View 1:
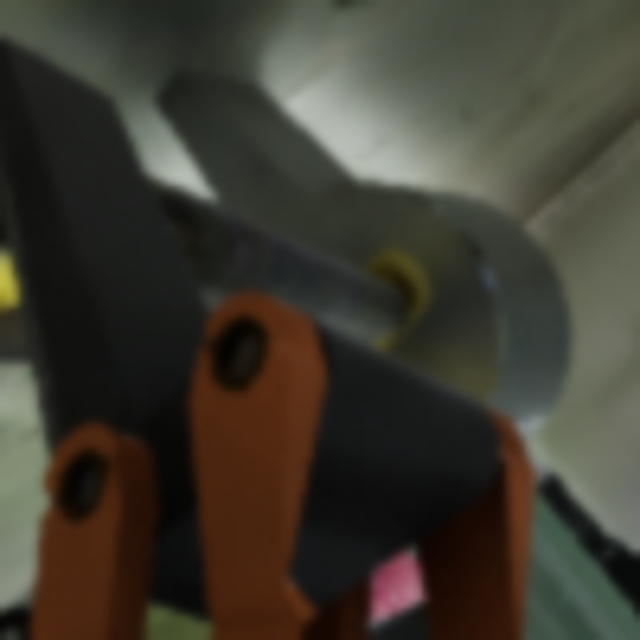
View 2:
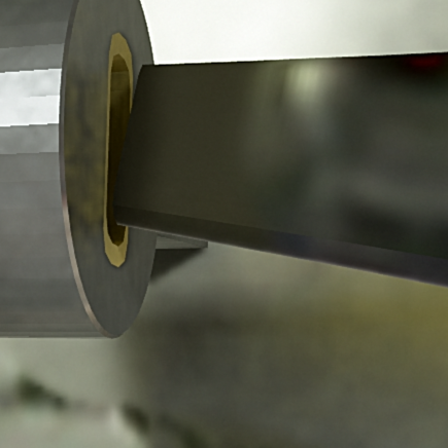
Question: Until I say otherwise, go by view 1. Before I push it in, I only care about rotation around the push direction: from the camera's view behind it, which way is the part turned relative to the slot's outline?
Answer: Clockwise

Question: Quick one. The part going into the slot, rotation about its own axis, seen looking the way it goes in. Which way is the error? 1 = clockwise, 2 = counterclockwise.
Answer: 1

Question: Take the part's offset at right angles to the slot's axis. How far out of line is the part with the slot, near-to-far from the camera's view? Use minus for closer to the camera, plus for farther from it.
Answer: +1 mm

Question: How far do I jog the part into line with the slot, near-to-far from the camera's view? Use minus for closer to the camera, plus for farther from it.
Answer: -1 mm

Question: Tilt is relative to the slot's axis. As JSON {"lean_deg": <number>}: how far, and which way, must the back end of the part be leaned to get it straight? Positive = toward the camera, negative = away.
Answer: {"lean_deg": -4}

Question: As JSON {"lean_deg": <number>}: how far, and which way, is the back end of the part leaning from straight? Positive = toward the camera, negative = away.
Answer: {"lean_deg": 4}

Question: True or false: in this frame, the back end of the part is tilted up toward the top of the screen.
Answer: True

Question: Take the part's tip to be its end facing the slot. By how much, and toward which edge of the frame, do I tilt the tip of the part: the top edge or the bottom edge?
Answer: 6° toward the top edge
